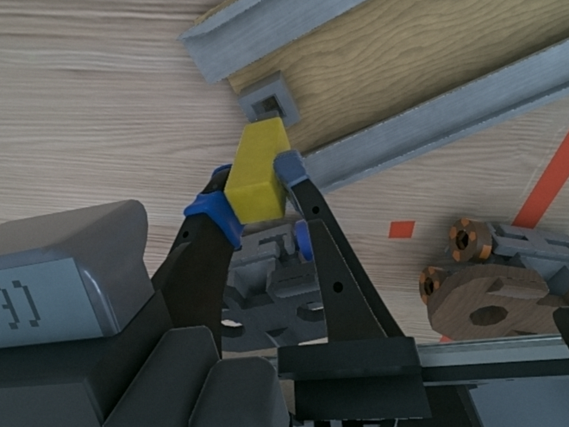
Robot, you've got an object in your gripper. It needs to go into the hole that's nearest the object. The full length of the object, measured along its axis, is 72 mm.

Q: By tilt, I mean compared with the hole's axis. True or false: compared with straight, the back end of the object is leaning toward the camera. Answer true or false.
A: false
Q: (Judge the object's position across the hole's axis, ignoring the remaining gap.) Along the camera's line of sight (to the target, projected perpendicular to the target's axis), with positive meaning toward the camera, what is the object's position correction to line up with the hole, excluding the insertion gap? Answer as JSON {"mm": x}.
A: {"mm": 2.4}
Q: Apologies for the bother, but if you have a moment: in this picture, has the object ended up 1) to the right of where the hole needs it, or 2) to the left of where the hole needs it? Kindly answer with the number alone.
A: 1
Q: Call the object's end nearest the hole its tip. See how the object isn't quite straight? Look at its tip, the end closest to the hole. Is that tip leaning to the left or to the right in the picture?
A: Right
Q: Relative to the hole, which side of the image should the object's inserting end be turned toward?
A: Left
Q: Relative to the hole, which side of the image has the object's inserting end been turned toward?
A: Right
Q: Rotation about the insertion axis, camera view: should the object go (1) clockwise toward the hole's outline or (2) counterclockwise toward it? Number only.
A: 2
